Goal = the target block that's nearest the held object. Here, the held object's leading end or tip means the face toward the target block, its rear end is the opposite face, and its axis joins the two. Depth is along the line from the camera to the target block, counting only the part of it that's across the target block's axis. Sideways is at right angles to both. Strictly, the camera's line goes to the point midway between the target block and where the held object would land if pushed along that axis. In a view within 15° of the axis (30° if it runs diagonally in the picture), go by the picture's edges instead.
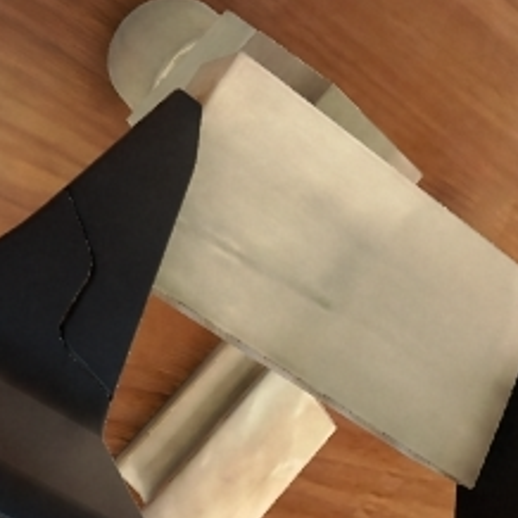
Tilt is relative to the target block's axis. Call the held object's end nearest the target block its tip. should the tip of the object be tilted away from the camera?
no
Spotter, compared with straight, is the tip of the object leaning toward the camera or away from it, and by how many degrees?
Away from the camera, 21°
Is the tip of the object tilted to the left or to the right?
The tip is tilted to the left.
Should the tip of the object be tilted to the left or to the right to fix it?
The tip should be tilted to the right.
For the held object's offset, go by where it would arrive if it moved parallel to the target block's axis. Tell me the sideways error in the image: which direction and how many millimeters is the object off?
Left, 8 mm
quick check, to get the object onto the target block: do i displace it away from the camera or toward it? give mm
away from the camera, 8 mm
